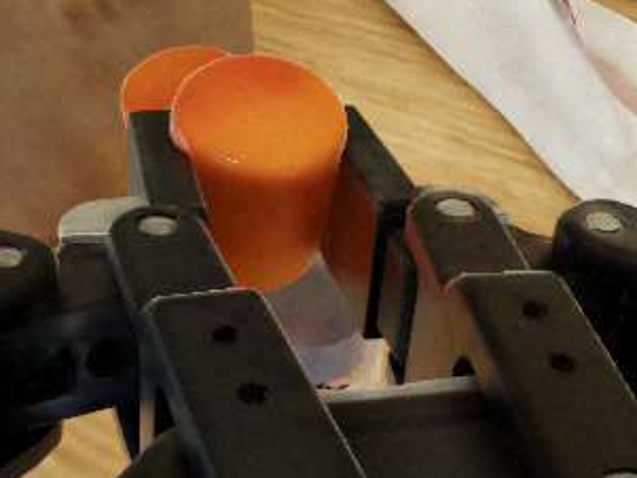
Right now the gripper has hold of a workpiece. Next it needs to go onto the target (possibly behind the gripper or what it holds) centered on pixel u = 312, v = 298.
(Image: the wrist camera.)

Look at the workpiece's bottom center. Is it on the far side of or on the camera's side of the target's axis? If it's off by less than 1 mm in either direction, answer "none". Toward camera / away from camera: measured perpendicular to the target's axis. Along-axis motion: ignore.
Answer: far side
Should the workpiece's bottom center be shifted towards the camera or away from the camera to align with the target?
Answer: towards
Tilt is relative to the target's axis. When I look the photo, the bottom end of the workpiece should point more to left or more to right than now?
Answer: right
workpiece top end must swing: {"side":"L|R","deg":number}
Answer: {"side":"L","deg":11.2}
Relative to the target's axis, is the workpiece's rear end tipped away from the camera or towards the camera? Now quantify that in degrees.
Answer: 4.1° towards
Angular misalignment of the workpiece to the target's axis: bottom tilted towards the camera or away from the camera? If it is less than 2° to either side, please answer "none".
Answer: away
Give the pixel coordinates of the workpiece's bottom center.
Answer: [242, 229]
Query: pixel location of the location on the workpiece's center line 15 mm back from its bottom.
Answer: [252, 168]
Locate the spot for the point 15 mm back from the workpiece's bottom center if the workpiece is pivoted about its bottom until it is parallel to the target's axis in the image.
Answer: [233, 163]
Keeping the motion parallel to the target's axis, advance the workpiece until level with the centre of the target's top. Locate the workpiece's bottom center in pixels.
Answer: [250, 295]
